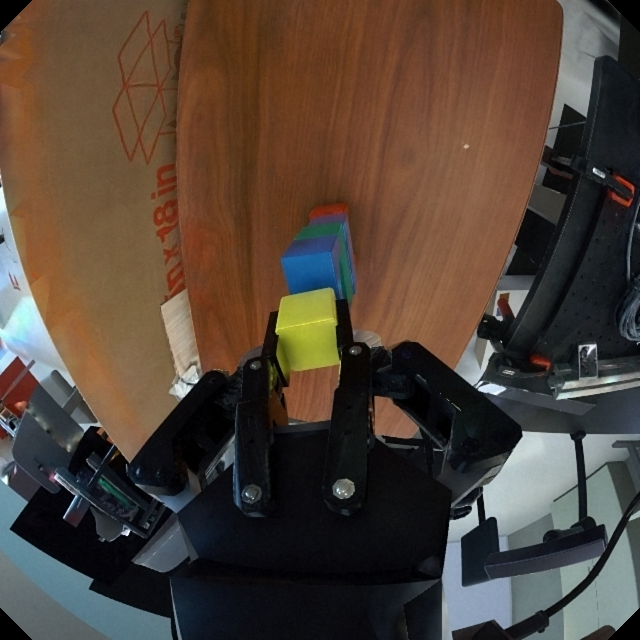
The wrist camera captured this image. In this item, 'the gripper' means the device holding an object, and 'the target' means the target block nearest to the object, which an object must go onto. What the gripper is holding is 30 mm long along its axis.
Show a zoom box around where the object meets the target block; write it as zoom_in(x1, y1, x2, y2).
zoom_in(230, 210, 400, 380)
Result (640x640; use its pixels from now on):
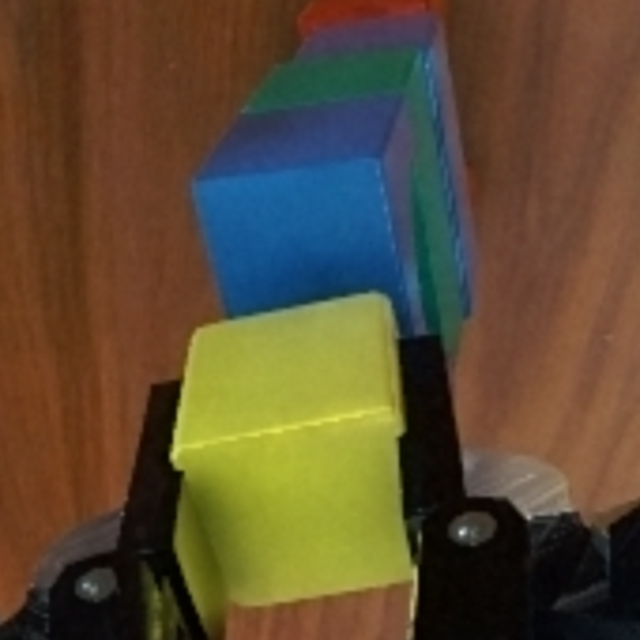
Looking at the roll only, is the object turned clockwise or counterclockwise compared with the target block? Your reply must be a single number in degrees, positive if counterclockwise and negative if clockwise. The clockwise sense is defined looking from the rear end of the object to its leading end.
1.5
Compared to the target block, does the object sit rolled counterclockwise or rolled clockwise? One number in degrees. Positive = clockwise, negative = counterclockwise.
-1.5
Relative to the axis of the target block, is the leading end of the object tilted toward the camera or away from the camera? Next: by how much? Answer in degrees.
2.8° away
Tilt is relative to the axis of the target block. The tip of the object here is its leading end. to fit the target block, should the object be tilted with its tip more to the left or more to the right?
right
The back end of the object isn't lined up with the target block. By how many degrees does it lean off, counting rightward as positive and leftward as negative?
+9.7°
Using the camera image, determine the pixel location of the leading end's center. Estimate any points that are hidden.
(312, 386)
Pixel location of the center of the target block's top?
(323, 348)
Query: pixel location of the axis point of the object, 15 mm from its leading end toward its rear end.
(311, 448)
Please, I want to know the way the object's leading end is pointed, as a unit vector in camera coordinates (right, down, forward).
[-0.01, -0.58, 0.81]
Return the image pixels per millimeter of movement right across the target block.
6.5
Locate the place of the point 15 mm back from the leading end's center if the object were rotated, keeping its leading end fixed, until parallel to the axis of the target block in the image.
(292, 447)
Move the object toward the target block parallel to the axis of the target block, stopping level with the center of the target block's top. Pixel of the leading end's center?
(323, 352)
